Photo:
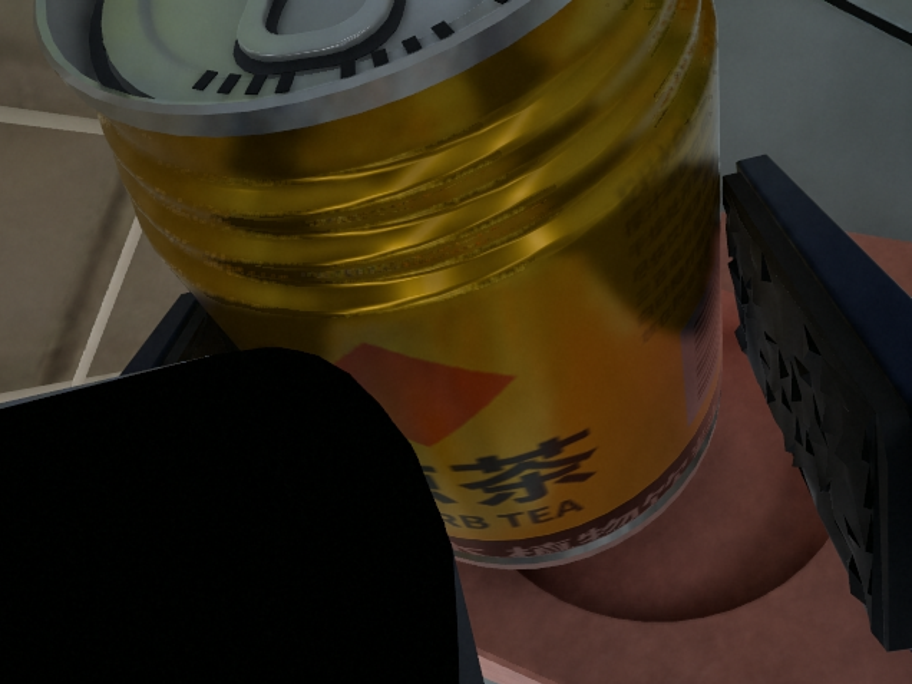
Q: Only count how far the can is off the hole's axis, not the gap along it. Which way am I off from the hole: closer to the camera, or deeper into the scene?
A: Deeper into the scene.
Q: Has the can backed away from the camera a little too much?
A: Yes
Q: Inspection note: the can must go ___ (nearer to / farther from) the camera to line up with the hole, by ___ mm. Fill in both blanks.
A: Nearer to, 6.3 mm
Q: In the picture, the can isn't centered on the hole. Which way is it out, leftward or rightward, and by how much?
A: Leftward, 18.7 mm
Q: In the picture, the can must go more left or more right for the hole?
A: More right
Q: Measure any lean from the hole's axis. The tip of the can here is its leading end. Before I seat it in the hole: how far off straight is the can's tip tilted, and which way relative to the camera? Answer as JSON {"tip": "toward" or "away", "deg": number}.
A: {"tip": "away", "deg": 2}
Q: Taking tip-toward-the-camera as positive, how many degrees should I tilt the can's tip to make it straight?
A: 2 degrees
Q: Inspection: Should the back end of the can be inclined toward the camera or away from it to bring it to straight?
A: The back end should be inclined 2° away from the camera.
